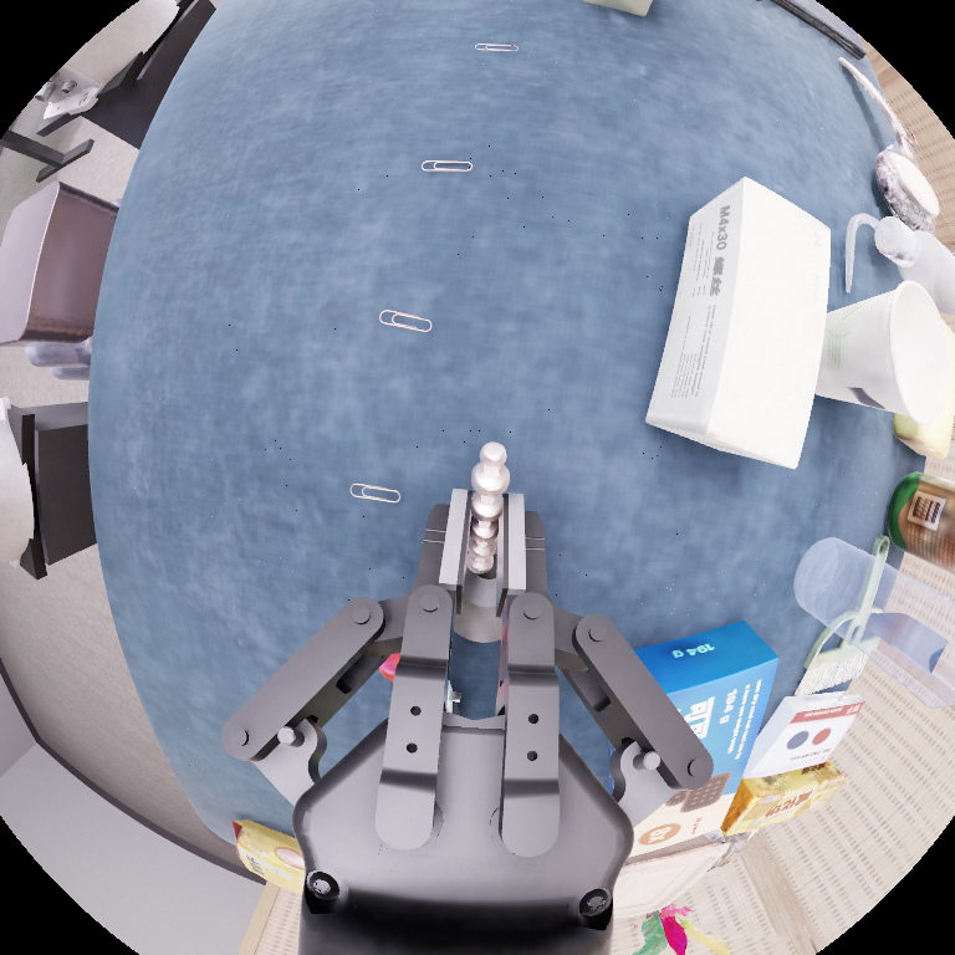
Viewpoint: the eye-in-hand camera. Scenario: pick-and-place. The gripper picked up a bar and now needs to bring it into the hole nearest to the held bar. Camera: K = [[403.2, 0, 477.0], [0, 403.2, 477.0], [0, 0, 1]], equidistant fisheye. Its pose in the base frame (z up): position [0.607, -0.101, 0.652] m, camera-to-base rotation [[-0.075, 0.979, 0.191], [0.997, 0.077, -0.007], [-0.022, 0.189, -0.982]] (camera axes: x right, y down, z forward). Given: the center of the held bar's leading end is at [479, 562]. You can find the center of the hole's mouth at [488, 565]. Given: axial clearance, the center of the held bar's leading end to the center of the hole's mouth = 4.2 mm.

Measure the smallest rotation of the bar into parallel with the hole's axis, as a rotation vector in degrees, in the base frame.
[0, -12, 0]
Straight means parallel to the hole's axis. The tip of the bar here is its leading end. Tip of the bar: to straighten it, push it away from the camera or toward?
Toward
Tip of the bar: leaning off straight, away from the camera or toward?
Away
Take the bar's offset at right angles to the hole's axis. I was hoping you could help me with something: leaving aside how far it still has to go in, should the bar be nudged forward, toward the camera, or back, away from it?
back
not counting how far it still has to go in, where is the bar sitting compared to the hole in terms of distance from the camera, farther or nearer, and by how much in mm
nearer, 2 mm
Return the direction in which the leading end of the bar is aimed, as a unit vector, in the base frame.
[0.72, 0.00, -0.70]
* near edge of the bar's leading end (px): [478, 574]
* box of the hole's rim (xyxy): [472, 552, 504, 579]
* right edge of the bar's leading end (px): [492, 564]
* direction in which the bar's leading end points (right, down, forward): [-0.04, 0.57, 0.82]
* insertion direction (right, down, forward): [-0.05, 0.72, 0.69]
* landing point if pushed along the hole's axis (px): [479, 567]
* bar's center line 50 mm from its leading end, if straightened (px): [487, 481]
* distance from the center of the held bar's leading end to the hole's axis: 5 mm
